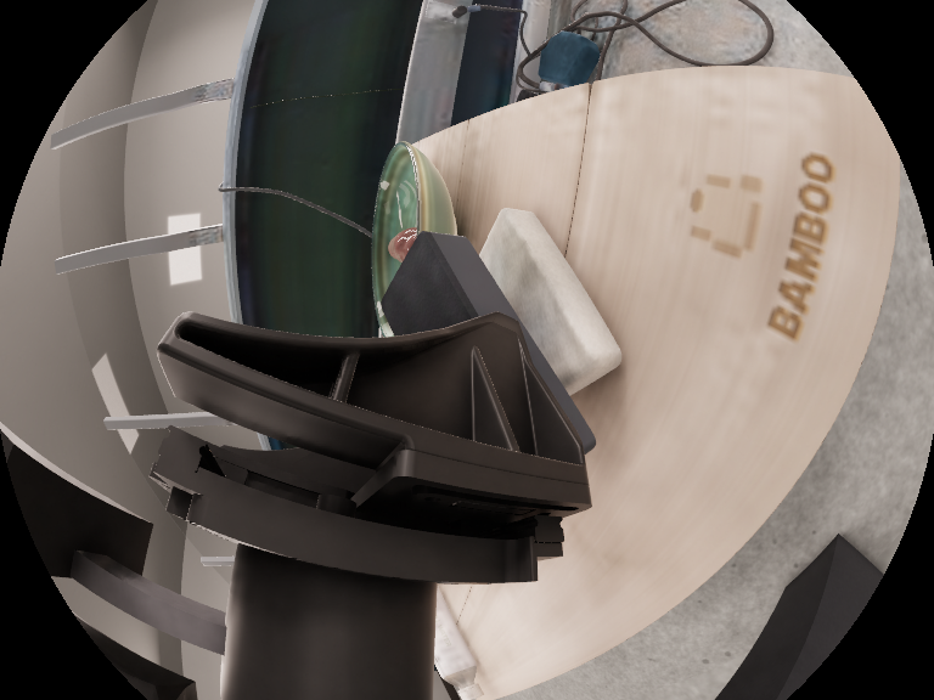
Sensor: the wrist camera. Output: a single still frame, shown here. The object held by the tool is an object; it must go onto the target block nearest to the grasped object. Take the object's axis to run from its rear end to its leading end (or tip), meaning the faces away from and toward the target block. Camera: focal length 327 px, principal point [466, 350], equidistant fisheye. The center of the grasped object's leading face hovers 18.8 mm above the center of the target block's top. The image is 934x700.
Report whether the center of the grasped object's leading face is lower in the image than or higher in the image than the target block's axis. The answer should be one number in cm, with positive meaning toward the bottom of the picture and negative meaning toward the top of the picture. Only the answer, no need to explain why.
+2.27
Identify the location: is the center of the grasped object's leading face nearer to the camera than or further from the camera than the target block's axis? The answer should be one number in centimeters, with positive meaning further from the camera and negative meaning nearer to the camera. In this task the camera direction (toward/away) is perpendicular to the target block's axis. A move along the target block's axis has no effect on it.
-0.65
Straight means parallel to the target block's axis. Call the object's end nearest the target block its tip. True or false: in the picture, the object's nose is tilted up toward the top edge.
True
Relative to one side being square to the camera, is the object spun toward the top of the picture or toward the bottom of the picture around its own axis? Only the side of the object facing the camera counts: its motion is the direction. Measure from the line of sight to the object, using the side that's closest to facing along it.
Up
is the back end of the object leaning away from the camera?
no
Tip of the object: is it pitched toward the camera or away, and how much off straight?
Away, 16°
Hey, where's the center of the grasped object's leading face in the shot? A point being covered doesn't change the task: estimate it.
[489, 357]
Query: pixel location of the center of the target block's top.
[512, 311]
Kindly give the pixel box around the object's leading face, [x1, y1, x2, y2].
[420, 240, 596, 477]
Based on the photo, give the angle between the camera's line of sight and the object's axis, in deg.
45°
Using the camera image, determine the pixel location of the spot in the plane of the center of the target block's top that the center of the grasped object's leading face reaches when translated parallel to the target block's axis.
[521, 354]
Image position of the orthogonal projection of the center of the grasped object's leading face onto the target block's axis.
[480, 311]
